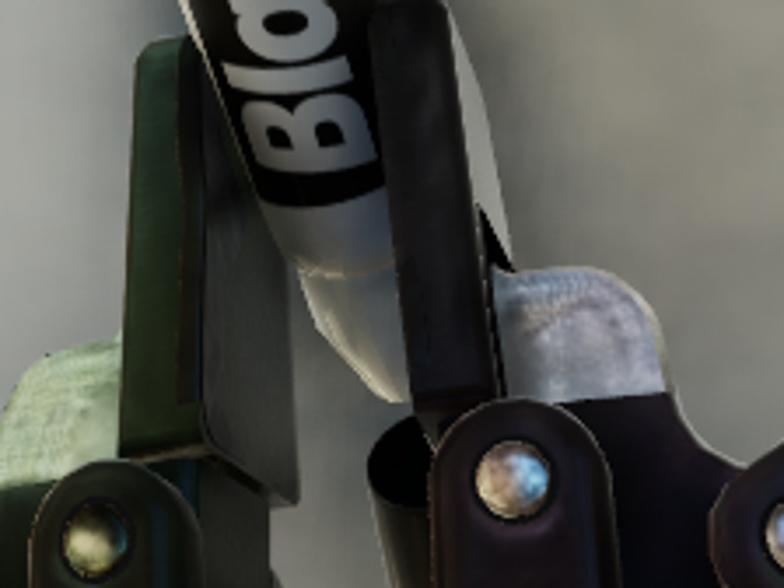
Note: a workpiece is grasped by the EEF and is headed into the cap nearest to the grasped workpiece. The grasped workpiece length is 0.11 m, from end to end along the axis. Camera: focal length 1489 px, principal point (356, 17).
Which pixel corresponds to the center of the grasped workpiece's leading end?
(409, 373)
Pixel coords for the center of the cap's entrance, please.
(436, 456)
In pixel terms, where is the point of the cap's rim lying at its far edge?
(423, 411)
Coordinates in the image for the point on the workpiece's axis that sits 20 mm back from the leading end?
(358, 216)
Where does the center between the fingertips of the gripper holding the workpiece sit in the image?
(316, 65)
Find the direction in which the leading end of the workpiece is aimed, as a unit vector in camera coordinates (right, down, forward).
[0.26, 0.85, 0.45]
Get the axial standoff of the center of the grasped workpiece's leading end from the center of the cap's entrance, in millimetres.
11
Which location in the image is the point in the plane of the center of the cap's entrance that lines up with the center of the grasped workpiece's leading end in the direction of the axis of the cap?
(433, 458)
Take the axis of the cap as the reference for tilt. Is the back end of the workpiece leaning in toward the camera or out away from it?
toward
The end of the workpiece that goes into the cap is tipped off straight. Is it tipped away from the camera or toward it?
away
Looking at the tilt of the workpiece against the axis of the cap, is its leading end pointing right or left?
right
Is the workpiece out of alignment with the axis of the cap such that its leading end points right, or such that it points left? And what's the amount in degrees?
2 degrees right
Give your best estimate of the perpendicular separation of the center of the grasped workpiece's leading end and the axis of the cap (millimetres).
0
